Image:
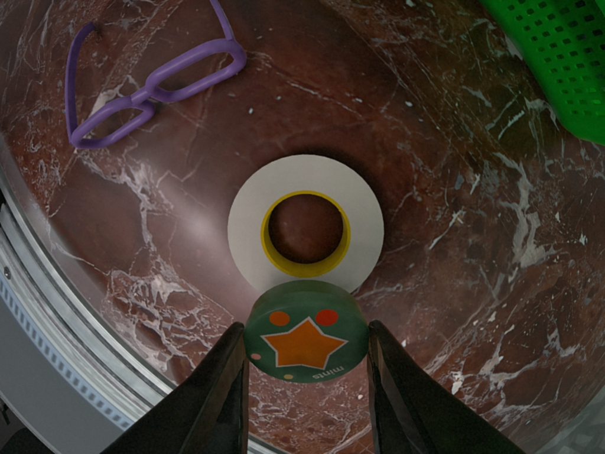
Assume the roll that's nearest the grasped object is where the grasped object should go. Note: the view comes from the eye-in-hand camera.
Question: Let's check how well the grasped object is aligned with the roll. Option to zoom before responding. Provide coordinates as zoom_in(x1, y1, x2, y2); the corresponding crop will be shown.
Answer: zoom_in(150, 70, 520, 440)
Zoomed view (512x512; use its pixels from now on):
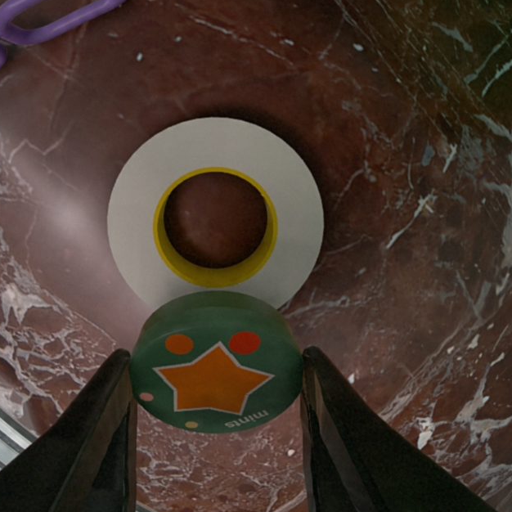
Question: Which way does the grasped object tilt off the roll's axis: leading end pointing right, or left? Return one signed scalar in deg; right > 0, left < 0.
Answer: -1.0
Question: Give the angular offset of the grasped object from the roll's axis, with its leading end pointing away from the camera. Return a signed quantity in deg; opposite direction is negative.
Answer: -12.3
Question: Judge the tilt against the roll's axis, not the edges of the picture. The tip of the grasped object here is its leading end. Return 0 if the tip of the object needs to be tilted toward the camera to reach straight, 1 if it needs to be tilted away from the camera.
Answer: 1
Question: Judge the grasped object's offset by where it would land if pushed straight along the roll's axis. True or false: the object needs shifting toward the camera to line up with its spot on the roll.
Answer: True
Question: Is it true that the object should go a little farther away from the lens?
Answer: No
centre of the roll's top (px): (215, 230)
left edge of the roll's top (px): (106, 228)
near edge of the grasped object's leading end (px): (217, 288)
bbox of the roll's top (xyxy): [107, 117, 323, 328]
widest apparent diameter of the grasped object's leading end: 155 px
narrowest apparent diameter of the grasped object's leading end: 108 px
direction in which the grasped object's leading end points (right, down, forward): [0.00, -0.42, 0.91]
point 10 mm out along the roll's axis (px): (215, 238)
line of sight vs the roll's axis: 14.5°
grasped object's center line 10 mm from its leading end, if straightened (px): (215, 369)
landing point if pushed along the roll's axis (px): (216, 315)
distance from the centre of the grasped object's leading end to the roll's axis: 30.9 mm
